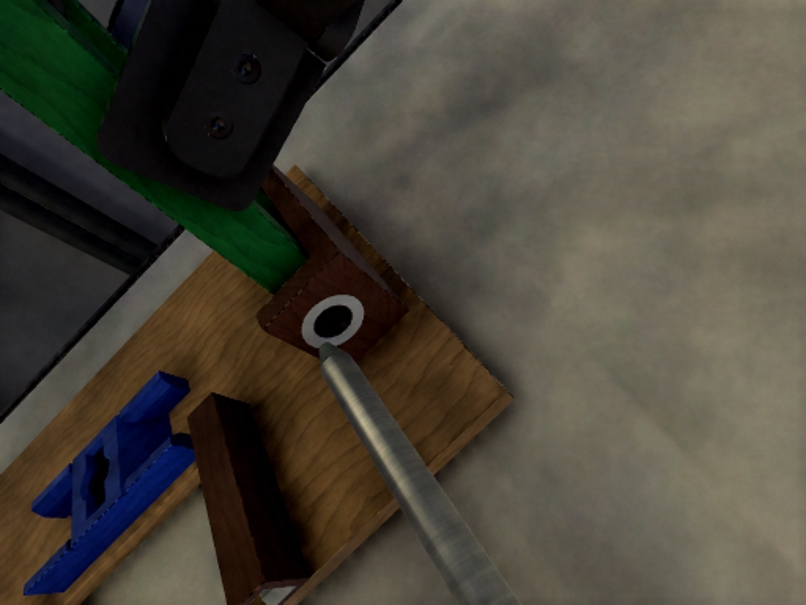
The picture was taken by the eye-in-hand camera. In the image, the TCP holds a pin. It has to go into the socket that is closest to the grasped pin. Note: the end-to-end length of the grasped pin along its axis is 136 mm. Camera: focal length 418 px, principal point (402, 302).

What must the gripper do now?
Move the pin 6 mm to the right and 8 mm further from the camera. Then slide it straight in.
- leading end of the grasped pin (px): (324, 346)
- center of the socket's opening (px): (333, 322)
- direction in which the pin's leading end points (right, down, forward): [-0.52, -0.56, 0.64]
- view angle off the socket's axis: 46°
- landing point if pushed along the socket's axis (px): (306, 316)
